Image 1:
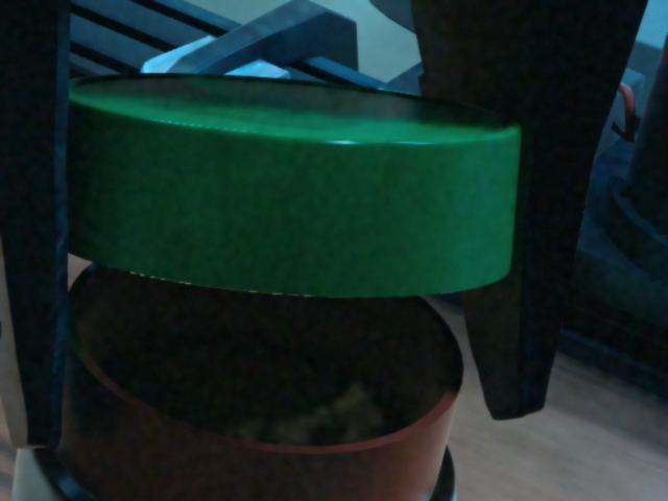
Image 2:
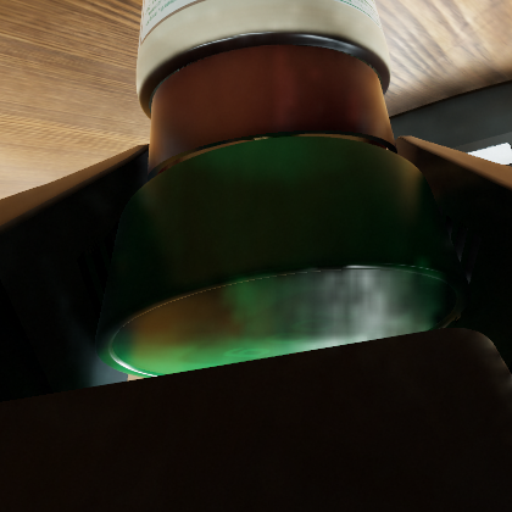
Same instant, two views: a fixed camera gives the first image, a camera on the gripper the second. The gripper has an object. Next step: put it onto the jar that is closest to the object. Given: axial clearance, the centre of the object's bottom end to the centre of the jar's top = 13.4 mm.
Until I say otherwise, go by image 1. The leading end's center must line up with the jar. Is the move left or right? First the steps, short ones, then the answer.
Leading end at (277, 244), jar at (266, 331)
Gap along the axis ≈ 13.4 mm
Pushed straight on, it lands at (261, 322)
Its miss has a component of 6.4 px left
Scale that way ≈ 6.82 px/mm
Offset = 6.4 / 6.82 = 0.9 mm
=> right
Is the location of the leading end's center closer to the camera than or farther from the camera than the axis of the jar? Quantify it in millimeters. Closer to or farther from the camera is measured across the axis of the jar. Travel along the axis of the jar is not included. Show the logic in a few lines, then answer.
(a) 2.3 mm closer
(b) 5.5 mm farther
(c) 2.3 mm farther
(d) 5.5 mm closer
Image 1: leading end at (277, 244), jar at (266, 331)
Image 2: leading end at (281, 232), jar at (276, 175)
Let g be the gap along the axis, d the offset away from image 1's camera, and s the offset to the right in image 1
s ≈ -0.9 mm
In image 1 it looks 12.6 mm out along the axis: 0.85 g + 0.53 d = 12.6
In image 2 it looks 12.4 mm out along the axis: 0.97 g - 0.23 d + 0.08 s = 12.4
Solving: g = 13.4 mm, d = 2.3 mm
=> c
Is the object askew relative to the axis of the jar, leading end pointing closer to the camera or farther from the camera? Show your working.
If it were straight, the object would be seen about 61° from end-on
It's seen about 79° from end-on
Its back end leans 79 - 61 = 18° farther from the camera, so its leading end points closer to the camera
=> closer
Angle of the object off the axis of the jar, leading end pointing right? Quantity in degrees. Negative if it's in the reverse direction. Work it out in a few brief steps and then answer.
Leading end at (277, 244)
20 mm back along its center line: (288, 106)
If it were straight, that would be at (301, 121)
The difference has a component of 16.1 px left
At about 7.13 px/mm, that's 16.1 / 7.13 = 2.3 mm
Its back end leans asin(2.3 / 20) = 7° that way, so its leading end points right
=> 7
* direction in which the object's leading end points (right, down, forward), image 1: [-0.09, 0.98, 0.19]
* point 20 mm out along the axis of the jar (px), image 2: (285, 265)
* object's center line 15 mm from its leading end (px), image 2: (288, 306)
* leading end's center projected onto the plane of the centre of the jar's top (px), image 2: (275, 173)
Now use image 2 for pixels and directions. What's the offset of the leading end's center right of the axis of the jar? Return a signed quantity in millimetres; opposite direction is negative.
-0.1
